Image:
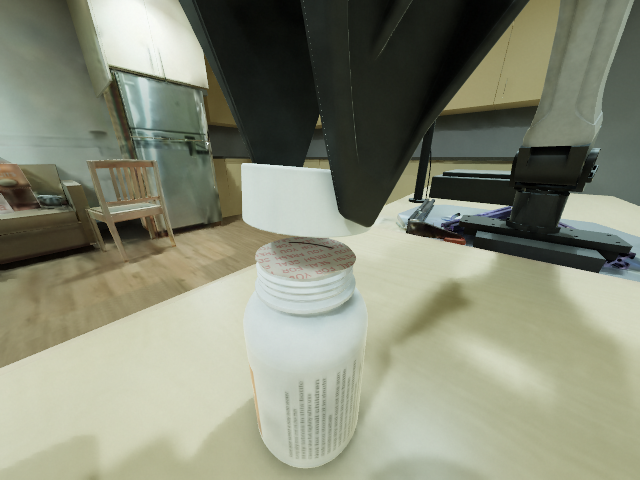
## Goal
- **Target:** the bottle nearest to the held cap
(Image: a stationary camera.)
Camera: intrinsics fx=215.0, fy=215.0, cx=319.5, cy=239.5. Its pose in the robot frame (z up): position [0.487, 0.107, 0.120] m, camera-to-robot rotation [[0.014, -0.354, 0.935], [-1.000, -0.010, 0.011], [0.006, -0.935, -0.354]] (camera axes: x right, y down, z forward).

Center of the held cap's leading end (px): (308, 218)
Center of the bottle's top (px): (304, 252)
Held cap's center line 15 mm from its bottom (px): (311, 174)
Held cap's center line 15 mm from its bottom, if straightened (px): (308, 174)
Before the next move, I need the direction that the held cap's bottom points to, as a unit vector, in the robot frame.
[-0.05, 0.07, -1.00]
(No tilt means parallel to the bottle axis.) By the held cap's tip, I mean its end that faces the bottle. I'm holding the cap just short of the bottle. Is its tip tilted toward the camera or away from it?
Toward the camera.
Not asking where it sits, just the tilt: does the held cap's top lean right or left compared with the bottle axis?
Right
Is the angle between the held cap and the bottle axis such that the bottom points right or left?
Left
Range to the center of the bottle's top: 8.1 cm
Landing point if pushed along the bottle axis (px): (309, 252)
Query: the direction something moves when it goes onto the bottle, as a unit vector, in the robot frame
[0.00, 0.00, -1.00]
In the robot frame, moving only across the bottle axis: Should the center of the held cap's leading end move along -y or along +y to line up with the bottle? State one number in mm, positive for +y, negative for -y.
2
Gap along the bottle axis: 13 mm
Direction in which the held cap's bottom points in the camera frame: [-0.08, 0.95, 0.31]
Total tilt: 5°
